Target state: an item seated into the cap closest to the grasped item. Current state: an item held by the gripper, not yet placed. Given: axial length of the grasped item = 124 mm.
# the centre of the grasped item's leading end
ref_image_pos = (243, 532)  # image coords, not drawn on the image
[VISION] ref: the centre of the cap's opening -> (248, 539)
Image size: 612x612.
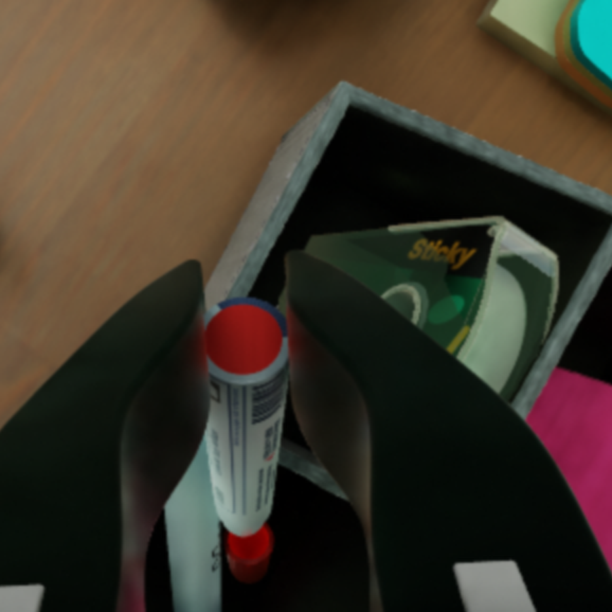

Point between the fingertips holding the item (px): (239, 304)
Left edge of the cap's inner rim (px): (228, 540)
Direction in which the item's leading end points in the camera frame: [0.06, 0.38, 0.92]
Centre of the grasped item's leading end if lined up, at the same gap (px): (248, 533)
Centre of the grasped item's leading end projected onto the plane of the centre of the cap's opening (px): (243, 538)
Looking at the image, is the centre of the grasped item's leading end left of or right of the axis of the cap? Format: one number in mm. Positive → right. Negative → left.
-1
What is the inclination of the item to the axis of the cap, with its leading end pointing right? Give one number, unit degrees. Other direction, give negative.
-0.4
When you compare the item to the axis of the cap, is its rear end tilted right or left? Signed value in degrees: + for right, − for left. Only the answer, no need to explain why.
0.4
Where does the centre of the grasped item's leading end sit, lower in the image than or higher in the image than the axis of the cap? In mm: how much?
0 mm
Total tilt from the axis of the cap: 0.5 degrees
